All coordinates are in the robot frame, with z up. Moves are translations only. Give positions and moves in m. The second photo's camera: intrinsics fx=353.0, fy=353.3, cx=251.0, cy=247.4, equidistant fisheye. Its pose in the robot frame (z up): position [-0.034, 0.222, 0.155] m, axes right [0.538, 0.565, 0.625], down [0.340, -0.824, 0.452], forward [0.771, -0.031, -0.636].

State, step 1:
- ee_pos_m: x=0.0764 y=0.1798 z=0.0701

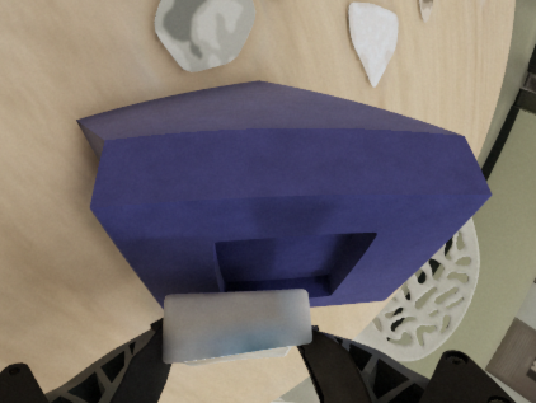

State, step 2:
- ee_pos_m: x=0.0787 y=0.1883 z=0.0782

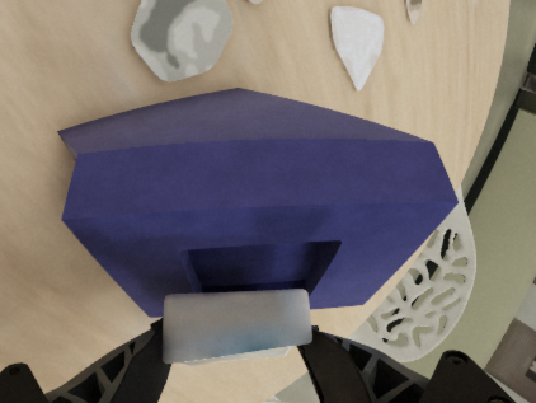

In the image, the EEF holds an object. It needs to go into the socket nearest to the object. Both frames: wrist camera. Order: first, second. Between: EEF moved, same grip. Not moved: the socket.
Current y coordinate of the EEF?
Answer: 0.1883
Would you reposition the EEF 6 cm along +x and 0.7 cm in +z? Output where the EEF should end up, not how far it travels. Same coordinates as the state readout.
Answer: x=0.1387 y=0.1883 z=0.0852
